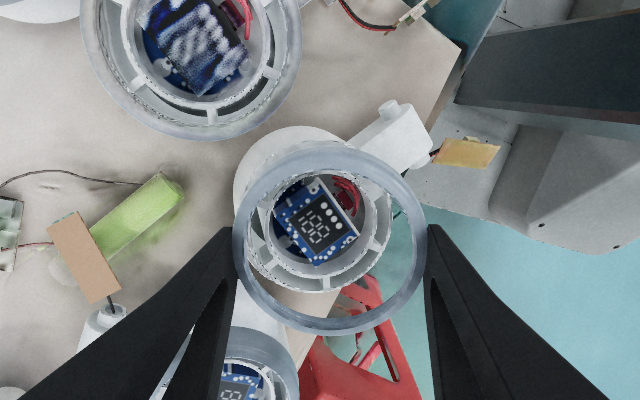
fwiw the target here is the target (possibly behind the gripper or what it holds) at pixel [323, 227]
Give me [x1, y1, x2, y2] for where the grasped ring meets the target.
[140, 30, 480, 370]
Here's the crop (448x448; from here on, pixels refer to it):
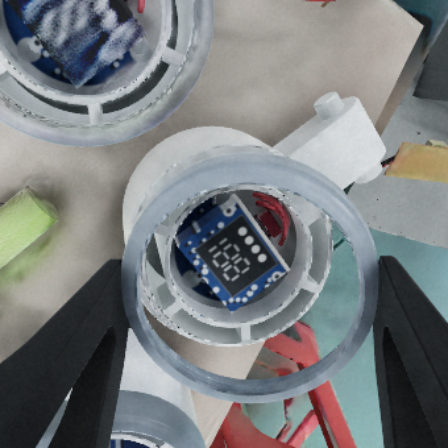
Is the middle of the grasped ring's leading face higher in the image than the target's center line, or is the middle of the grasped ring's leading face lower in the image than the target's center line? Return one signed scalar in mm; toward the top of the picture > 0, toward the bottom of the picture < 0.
-0.1
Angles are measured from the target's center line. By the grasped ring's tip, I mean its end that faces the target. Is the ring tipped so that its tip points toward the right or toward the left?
Its tip points toward the right.
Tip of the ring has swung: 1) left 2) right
2
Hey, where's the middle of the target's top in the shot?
(241, 259)
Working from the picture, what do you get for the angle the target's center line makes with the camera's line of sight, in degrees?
25
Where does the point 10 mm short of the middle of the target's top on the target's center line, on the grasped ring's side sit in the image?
(250, 274)
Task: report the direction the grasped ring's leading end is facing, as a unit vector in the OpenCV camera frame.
[0.06, -0.28, 0.96]
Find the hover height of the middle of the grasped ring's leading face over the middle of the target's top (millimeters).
10.8
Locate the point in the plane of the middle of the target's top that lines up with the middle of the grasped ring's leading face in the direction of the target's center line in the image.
(239, 260)
